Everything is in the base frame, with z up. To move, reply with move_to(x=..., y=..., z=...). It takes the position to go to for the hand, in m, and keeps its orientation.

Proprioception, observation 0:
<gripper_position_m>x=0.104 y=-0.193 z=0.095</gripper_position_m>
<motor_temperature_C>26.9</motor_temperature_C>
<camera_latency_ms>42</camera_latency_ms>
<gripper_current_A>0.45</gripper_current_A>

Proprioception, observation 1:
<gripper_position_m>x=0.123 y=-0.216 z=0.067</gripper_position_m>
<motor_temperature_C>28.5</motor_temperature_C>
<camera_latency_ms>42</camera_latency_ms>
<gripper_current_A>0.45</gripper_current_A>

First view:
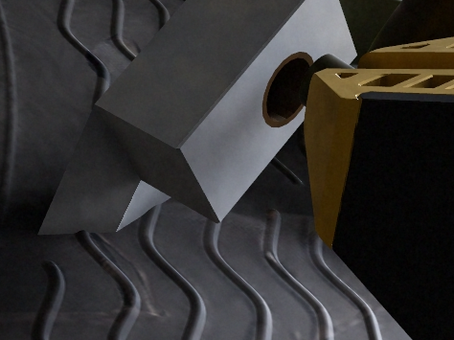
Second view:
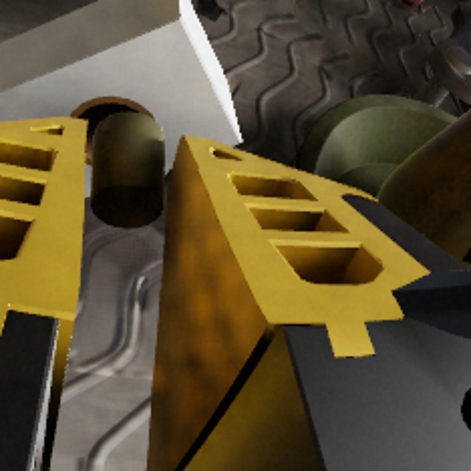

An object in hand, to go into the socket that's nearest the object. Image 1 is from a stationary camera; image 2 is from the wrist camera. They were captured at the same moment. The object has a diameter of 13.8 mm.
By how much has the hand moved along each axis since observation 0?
x=0.019 y=-0.023 z=-0.028
